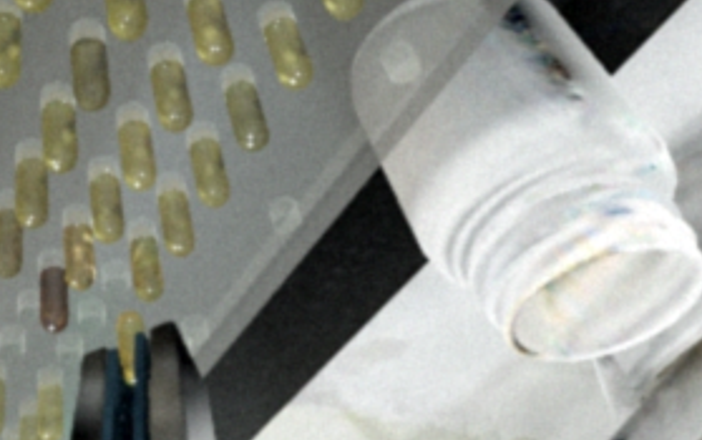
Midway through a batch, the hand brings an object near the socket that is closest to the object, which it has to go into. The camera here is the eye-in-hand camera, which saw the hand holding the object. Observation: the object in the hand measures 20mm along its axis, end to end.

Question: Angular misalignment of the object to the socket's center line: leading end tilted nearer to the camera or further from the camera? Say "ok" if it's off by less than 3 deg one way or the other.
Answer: further
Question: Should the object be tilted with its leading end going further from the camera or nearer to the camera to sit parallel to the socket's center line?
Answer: nearer
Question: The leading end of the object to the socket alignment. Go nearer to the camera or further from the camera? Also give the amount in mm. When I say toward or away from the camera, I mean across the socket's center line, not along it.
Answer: 2.3 mm nearer
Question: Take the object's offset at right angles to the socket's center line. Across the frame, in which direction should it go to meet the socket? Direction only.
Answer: left
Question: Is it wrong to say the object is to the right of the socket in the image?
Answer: No
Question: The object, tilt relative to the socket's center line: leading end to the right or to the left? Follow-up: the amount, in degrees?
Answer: 1 deg left
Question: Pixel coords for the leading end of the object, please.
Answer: (128, 314)
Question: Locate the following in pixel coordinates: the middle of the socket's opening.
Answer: (116, 286)
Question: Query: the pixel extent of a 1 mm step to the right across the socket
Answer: 4.3
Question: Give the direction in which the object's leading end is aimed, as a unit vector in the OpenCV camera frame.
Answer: [-0.15, -0.55, 0.82]
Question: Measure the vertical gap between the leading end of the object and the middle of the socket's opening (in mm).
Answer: 6.4
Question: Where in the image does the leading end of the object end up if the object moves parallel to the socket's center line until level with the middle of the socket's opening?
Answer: (126, 291)
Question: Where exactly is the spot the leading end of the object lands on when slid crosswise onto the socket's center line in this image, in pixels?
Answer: (119, 309)
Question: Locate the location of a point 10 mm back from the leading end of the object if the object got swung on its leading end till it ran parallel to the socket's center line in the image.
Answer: (132, 352)
